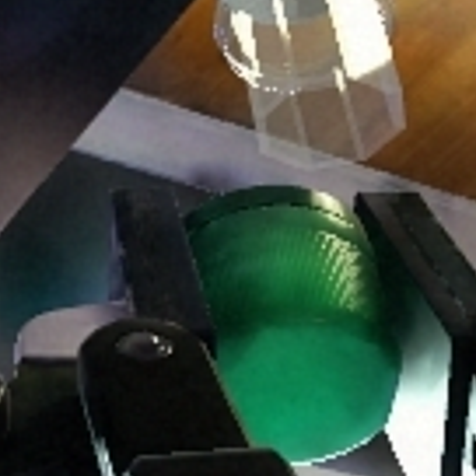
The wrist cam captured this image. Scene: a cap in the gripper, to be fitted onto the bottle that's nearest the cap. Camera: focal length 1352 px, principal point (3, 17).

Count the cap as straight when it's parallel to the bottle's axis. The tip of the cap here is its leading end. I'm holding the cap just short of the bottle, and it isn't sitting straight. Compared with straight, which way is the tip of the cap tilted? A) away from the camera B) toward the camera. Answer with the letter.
A

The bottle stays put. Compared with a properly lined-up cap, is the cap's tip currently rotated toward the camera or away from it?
The tip is rotated 11° away from the camera.

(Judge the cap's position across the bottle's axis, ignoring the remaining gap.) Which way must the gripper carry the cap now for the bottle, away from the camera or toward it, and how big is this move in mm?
Away from the camera, 4.8 mm.

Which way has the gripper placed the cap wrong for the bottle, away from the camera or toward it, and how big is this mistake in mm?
Toward the camera, 4.8 mm.
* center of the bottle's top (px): (329, 122)
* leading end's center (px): (264, 261)
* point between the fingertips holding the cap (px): (258, 262)
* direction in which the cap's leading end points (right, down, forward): [0.01, -0.57, 0.82]
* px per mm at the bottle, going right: 7.6
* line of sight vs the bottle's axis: 52 deg
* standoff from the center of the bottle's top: 22.9 mm
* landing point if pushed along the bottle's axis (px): (237, 117)
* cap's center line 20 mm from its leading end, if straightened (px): (292, 411)
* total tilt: 11 deg
